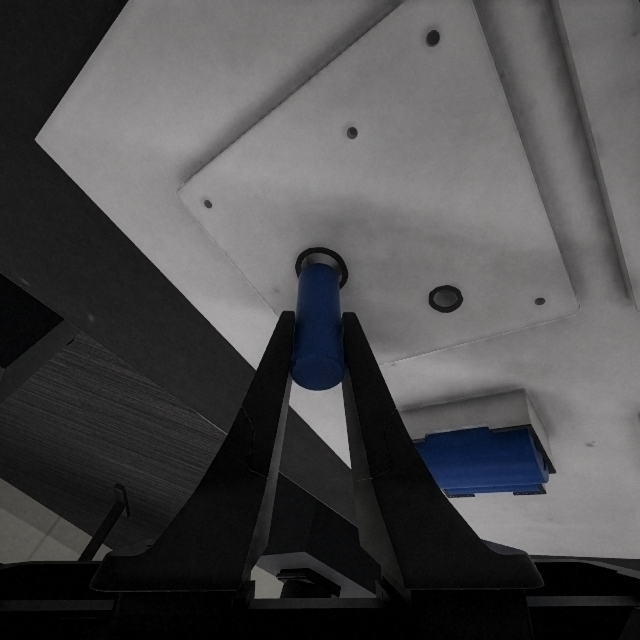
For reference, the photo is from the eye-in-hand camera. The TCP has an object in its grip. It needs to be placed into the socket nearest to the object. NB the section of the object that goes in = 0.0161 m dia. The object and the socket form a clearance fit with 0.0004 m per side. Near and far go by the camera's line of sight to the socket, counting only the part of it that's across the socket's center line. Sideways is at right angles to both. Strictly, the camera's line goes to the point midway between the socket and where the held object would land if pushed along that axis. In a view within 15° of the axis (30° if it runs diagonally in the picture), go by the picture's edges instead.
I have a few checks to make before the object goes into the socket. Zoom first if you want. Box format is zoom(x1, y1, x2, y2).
zoom(180, 190, 380, 390)
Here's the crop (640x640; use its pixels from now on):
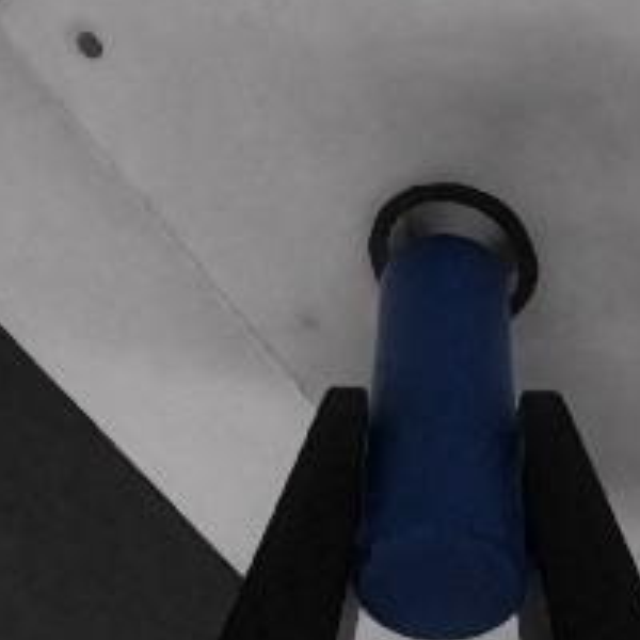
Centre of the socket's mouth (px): [451, 261]
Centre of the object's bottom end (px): [444, 287]
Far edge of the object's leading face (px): [422, 336]
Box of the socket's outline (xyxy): [387, 201, 518, 317]
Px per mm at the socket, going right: 8.0
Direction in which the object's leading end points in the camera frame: [0.00, -0.64, 0.77]
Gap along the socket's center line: 3.3 mm
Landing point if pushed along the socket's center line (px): [450, 272]
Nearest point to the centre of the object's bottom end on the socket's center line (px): [445, 276]
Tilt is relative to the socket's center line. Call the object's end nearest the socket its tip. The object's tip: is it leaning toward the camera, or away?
away
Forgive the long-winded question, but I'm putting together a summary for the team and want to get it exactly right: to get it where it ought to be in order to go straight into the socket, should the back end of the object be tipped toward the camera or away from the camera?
Away
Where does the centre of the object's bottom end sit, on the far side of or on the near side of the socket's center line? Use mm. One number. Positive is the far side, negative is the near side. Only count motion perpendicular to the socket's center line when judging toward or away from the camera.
1.7
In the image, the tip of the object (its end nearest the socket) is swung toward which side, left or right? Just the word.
left
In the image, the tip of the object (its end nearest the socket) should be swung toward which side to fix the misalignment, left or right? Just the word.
right
